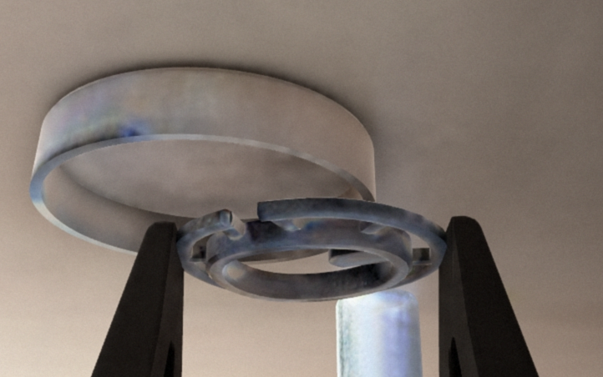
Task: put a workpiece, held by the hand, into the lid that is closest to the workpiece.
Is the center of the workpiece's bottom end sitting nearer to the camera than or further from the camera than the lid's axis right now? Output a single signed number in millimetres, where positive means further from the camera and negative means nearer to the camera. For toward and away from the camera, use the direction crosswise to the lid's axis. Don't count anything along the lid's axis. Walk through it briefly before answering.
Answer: Leading end at [305, 244], lid at [205, 209]
Gap along the axis ≈ 3.4 mm
Pushed straight in, it lands at [306, 222]
Its miss has a component of 8.0 px further from the camera
Scale that way ≈ 2.61 px/mm
Offset = 8.0 / 2.61 = 3.1 mm
=> 3.1
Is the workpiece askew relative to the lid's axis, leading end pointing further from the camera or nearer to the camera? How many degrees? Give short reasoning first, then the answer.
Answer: Leading end at [305, 244]
10 mm back along its center line: [305, 314]
If it were straight, that would be at [303, 313]
The difference has a component of 0.5 px further from the camera
At about 2.09 px/mm, that's 0.5 / 2.09 = 0.2 mm
Its back end leans asin(0.2 / 10) = 1° that way, so its leading end points nearer to the camera
=> 1° nearer
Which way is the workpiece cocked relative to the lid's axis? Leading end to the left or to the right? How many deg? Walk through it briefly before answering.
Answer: Leading end at [305, 244]
10 mm back along its center line: [305, 314]
If it were straight, that would be at [303, 313]
The difference has a component of 1.6 px to the right
At about 7.33 px/mm, that's 1.6 / 7.33 = 0.2 mm
Its back end leans asin(0.2 / 10) = 1° that way, so its leading end points to the left
=> 1° left
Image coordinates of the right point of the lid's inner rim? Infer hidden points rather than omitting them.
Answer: [365, 216]
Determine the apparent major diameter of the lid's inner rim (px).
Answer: 322
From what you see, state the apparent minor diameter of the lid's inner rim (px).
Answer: 120
